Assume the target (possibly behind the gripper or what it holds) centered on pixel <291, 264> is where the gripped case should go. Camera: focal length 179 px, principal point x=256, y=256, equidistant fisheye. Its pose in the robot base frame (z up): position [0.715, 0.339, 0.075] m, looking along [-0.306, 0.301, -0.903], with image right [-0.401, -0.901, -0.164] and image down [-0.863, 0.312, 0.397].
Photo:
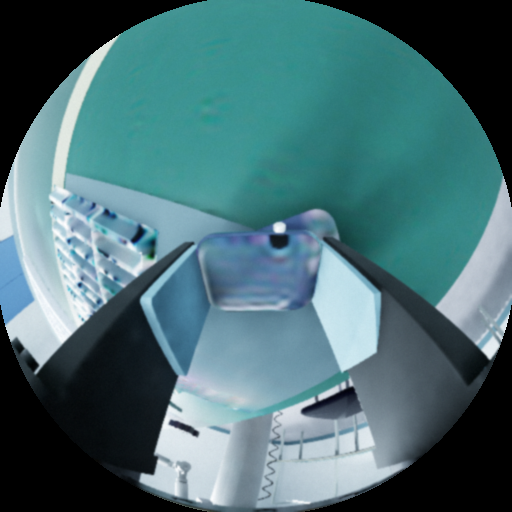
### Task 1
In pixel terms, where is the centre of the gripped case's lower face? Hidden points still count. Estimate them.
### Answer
x=259, y=268

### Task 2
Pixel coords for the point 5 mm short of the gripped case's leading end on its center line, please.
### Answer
x=259, y=275

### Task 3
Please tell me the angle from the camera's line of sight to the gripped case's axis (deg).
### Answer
33°

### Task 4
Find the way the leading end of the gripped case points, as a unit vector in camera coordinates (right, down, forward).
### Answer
[0.00, -0.49, 0.87]

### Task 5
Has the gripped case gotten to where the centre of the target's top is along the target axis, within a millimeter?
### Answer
no

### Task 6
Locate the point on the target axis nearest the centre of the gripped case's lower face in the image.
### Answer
x=291, y=274

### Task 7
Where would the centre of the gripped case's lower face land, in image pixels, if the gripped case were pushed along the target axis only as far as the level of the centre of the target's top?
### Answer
x=262, y=259

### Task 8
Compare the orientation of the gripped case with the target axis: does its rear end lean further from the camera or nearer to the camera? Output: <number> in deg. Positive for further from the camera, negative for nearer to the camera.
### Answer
5

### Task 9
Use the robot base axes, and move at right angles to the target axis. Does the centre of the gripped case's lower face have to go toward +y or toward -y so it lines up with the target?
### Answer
-y

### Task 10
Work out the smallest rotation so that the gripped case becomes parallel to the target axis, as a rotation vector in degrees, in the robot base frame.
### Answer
[-6, 9, 0]

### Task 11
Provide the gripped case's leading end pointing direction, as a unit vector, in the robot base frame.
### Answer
[0.15, 0.11, -0.98]

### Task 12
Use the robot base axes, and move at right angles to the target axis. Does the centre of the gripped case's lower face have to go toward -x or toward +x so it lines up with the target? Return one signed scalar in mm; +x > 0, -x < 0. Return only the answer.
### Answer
-7
